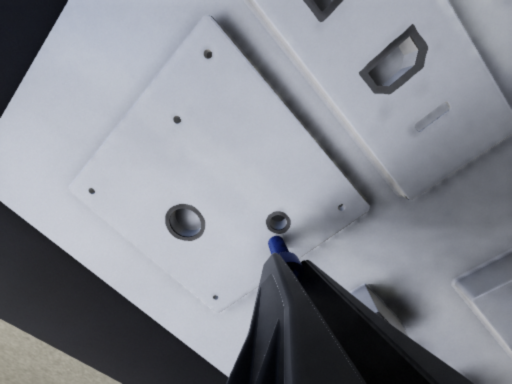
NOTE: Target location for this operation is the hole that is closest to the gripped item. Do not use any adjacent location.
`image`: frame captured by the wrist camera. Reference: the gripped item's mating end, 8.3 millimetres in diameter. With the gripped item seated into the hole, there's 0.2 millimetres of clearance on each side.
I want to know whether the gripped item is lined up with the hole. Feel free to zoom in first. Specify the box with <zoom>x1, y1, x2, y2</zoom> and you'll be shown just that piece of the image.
<zoom>220, 150, 320, 250</zoom>
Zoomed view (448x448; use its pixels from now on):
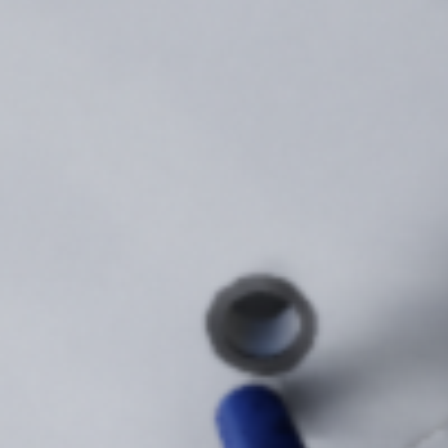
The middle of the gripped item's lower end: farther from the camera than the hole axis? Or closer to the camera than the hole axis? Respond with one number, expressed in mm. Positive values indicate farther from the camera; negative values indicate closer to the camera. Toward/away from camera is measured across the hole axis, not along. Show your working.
Leading end at [249, 413], hole at [260, 326]
Gap along the axis ≈ 1.7 mm
Pushed straight in, it lands at [249, 405]
Its miss has a component of 78.9 px farther from the camera
Scale that way ≈ 7.59 px/mm
Offset = 78.9 / 7.59 = 10.4 mm
Final answer: +10.4
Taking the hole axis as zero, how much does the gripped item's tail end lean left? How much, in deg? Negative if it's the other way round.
-12
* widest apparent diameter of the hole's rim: 78 px
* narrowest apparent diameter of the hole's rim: 68 px
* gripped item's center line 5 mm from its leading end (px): [258, 434]
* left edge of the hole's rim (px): [221, 326]
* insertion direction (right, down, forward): [0.08, -0.35, 0.93]
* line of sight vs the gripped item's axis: 30 degrees
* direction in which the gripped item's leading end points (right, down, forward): [-0.12, -0.27, 0.96]
